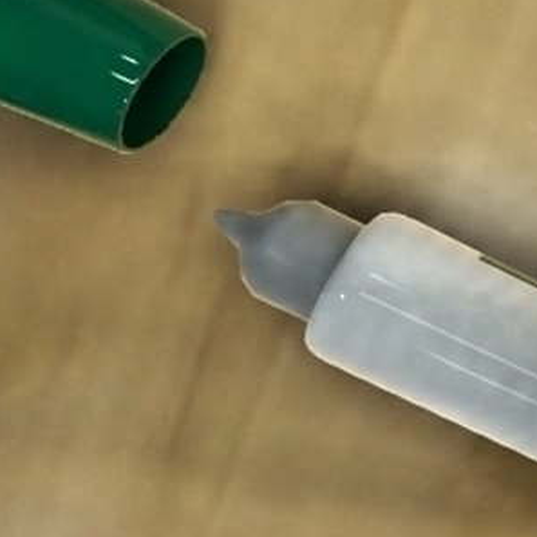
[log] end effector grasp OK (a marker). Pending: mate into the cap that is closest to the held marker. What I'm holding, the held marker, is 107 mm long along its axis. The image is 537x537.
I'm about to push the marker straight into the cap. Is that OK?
Not yet. Shift the marker 9.1 mm toward the top of the picture and 2.3 mm nearer to the camera. Then slide it straight in.
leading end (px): [215, 214]
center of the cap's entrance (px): [165, 92]
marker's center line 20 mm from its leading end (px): [386, 296]

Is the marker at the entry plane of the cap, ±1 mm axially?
no
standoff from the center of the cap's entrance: 10.3 mm
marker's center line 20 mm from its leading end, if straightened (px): [387, 295]
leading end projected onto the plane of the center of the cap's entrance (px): [122, 169]
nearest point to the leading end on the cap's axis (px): [257, 137]
